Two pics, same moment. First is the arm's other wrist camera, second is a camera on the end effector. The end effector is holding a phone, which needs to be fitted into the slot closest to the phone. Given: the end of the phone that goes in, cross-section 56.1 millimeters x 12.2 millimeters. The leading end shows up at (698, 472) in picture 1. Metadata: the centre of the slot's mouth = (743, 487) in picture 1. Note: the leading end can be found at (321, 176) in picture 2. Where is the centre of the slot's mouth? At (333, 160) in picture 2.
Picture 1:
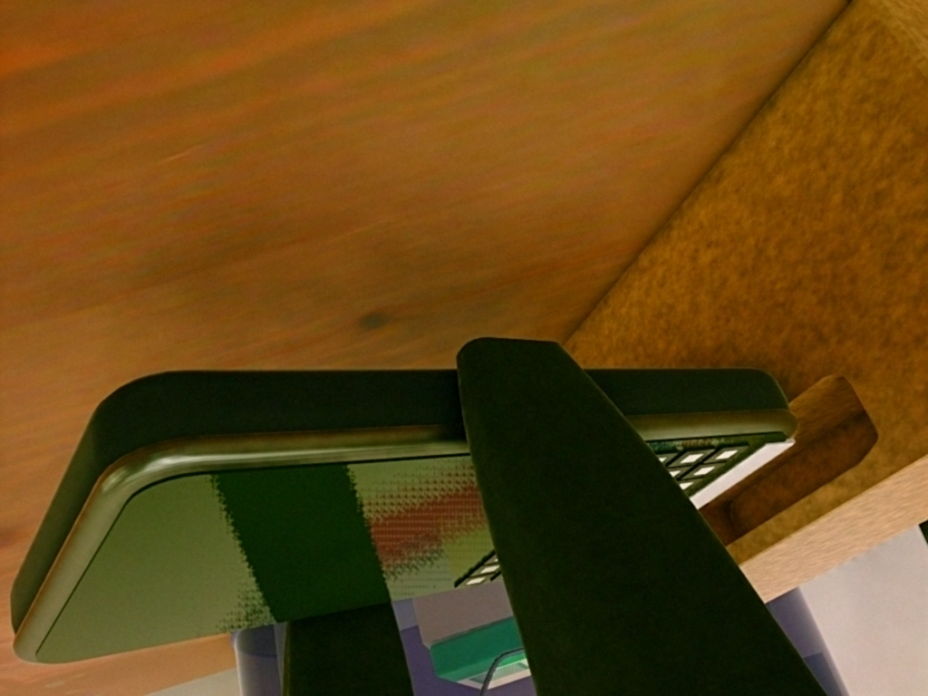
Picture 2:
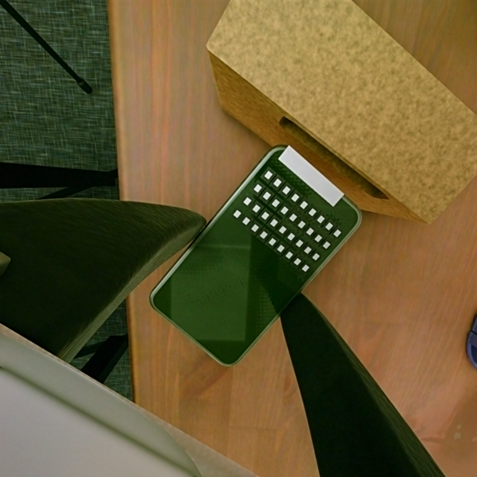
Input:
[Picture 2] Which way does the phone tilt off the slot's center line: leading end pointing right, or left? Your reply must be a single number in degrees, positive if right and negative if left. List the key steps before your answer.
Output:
Leading end at (321, 176)
50 mm back along its center line: (255, 258)
If it were straight, that would be at (258, 260)
The difference has a component of 4.2 px left
At about 1.99 px/mm, that's 4.2 / 1.99 = 2.1 mm
Its back end leans asin(2.1 / 50) = 2° that way, so its leading end points right
=> +2
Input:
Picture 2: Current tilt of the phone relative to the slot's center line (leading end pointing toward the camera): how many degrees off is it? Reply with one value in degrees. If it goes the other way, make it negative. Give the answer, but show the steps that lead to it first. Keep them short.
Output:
If it were straight, the phone would be seen about 78° from end-on
It's seen about 75° from end-on
Its back end leans 78 - 75 = 3° toward the camera, so its leading end points away from the camera
=> -3
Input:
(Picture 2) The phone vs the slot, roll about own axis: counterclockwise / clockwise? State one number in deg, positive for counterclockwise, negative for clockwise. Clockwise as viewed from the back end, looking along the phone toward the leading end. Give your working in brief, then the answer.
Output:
Across its leading end, its midline runs from (282, 143) to (358, 208)
Matched to the slot, that would run from (282, 143) to (358, 208)
So it's rolled about 0°
=> 0
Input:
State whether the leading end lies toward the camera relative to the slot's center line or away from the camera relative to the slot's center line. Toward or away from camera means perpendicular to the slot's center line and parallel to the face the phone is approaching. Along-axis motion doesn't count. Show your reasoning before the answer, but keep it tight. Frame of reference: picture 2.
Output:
Picture 2: leading end at (321, 176), slot at (333, 160)
Picture 1: leading end at (698, 472), slot at (743, 487)
Let g be the gap along the axis, d the offset away from picture 2's camera, and s the offset to the right in picture 2
s ≈ 0.3 mm
In picture 2 it looks 8.0 mm out along the axis: 0.96 g + 0.28 d = 8.0
In picture 1 it looks -3.4 mm across the axis (down is positive): -0.81 d + 0.59 s = -3.4
Solving: g = 7.0 mm, d = 4.4 mm
=> Away
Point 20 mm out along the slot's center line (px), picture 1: (653, 497)
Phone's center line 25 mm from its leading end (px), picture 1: (586, 485)
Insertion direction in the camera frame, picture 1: [0.89, -0.01, 0.46]
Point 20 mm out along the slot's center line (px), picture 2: (304, 198)
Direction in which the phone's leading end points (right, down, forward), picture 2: [0.61, -0.78, -0.16]
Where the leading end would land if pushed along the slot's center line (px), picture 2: (331, 163)
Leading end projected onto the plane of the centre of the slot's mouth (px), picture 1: (728, 469)
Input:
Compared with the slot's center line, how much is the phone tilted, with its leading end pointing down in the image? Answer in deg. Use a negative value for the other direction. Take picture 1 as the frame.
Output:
-1
